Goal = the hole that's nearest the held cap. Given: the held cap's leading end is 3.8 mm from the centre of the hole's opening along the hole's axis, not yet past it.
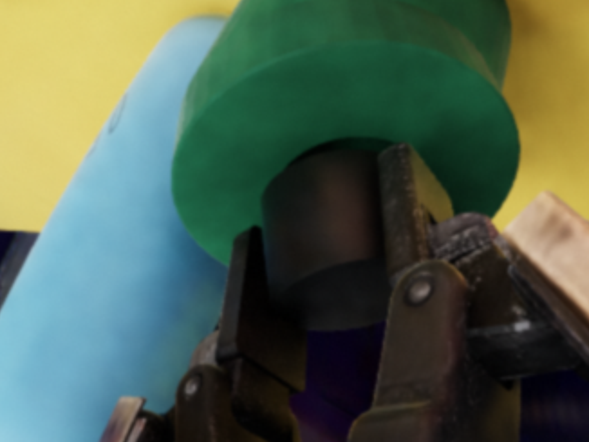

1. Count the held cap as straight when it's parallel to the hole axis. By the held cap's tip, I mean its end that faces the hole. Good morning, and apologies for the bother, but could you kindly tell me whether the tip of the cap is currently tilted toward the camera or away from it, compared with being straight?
Toward

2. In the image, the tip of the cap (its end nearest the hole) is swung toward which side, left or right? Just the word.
left

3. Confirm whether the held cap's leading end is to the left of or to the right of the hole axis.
Left

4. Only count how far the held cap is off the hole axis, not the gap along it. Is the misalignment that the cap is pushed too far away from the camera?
No

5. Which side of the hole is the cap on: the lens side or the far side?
the lens side

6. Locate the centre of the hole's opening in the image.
(350, 193)

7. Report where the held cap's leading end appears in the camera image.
(336, 198)

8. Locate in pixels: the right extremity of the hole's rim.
(425, 181)

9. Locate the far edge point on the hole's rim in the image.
(357, 239)

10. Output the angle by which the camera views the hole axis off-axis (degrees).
48°

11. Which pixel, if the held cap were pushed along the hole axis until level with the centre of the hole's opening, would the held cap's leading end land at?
(334, 187)
